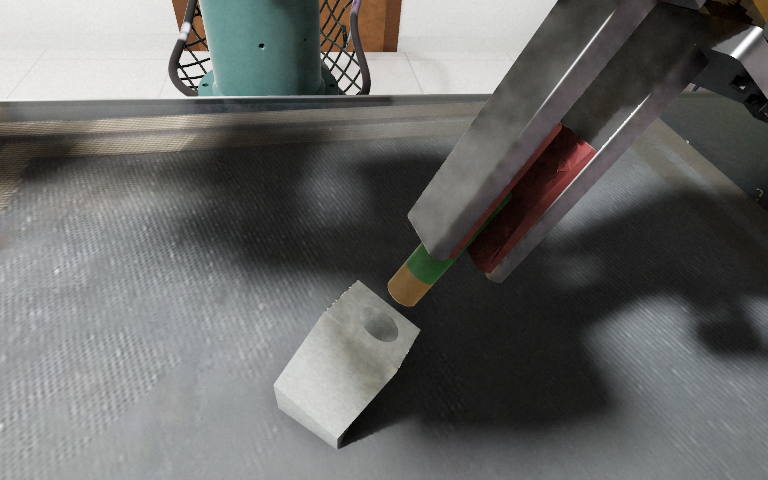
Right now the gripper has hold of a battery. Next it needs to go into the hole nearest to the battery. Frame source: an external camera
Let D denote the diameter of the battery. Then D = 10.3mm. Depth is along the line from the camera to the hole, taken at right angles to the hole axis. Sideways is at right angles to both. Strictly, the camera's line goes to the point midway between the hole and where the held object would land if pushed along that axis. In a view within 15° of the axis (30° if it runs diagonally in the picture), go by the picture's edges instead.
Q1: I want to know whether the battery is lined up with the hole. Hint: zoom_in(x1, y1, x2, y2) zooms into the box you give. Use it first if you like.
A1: zoom_in(290, 230, 460, 400)
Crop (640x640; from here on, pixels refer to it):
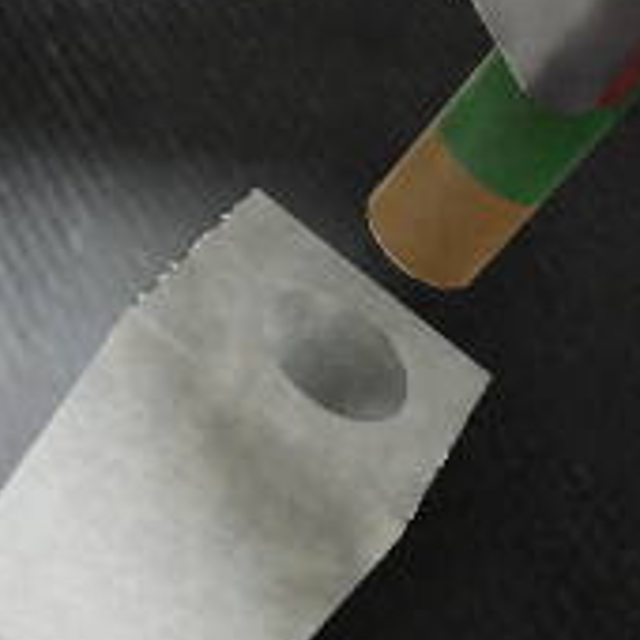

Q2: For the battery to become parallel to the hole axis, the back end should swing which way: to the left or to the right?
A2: left

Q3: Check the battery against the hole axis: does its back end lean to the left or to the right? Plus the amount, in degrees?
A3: right, 2°

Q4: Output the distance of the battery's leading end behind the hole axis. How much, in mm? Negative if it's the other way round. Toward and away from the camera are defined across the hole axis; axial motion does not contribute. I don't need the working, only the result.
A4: -3.3

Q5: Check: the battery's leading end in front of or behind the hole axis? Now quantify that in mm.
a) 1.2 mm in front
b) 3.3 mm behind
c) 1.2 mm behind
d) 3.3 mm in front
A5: d

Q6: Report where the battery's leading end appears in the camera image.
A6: (409, 251)

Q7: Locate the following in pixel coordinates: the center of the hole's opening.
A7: (337, 354)

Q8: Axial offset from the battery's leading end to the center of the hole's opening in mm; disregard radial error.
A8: 14.6 mm

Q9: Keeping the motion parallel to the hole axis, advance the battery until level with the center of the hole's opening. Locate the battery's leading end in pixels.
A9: (316, 368)
